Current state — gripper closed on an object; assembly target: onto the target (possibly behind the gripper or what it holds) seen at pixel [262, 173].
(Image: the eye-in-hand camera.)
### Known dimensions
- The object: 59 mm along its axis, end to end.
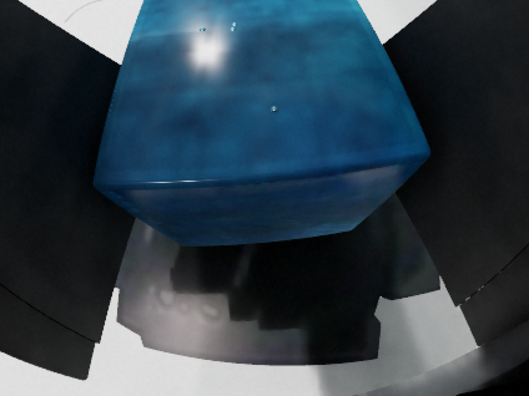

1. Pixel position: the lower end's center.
(260, 165)
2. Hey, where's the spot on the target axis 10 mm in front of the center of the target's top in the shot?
(261, 165)
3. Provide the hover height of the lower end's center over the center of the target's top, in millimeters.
9.1 mm
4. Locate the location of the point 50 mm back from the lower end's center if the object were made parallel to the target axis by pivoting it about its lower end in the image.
(255, 88)
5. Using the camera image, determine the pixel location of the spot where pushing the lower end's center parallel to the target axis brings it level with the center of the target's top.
(260, 173)
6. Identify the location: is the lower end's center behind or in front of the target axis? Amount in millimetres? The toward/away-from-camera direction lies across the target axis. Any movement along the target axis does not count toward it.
Behind, 0.3 mm
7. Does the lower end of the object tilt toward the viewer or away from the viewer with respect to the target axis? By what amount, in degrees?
Toward, 5 degrees
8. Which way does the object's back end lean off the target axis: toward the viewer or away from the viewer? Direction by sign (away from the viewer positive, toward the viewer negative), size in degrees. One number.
5
